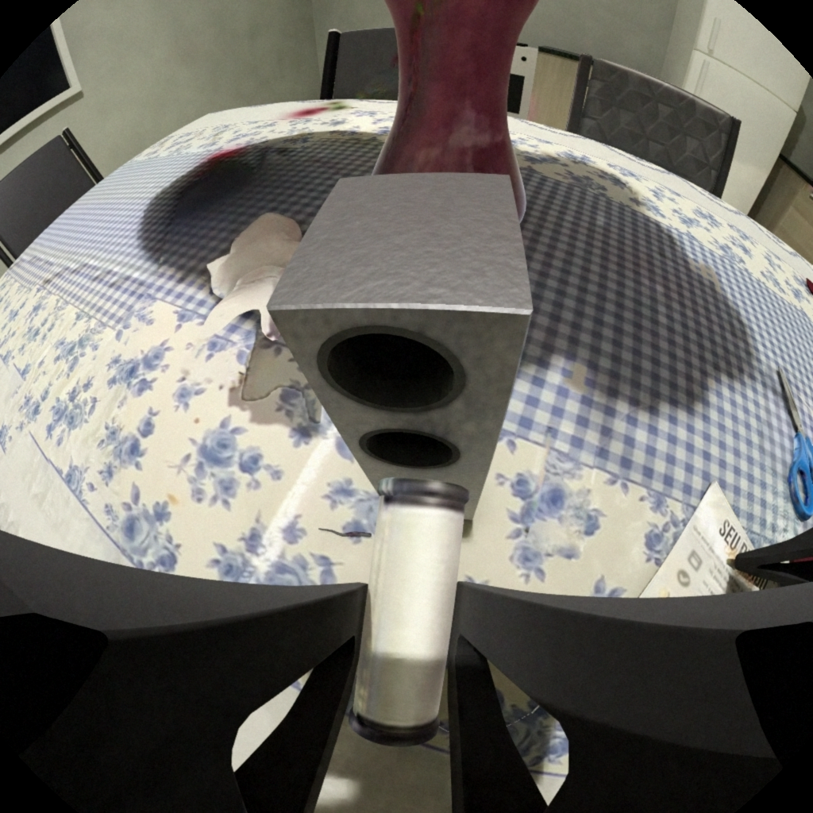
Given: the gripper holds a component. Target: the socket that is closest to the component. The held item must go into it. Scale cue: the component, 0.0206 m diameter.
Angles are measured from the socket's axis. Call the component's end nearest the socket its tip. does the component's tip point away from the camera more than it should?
no

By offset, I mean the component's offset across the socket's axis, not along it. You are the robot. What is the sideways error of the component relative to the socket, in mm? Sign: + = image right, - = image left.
+4.6 mm

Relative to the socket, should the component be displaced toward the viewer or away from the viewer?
Away from the viewer

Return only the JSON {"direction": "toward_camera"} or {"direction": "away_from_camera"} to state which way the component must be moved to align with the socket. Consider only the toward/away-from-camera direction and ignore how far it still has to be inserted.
{"direction": "away_from_camera"}

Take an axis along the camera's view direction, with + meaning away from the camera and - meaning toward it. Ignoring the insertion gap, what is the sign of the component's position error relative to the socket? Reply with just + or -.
-
